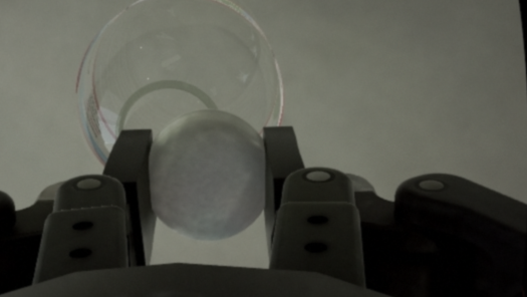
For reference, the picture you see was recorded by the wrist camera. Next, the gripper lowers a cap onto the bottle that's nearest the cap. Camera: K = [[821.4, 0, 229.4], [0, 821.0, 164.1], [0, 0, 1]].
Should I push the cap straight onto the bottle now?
Not yet. Shift the cap 10.3 mm left and 2.9 mm up in the image. Then push it straight on.
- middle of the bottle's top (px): (167, 144)
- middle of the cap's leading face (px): (208, 168)
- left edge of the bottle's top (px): (120, 144)
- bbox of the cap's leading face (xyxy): [147, 108, 270, 226]
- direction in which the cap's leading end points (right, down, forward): [0.00, -0.28, 0.96]
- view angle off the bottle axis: 14°
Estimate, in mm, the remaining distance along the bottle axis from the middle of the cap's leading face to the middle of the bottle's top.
Hard to tell from nearly end-on: probably 0 to 15 mm. A look from the side would settle it.
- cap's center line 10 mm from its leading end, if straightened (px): (207, 180)
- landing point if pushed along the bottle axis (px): (209, 155)
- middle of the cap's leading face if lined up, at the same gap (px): (163, 156)
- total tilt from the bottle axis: 1°
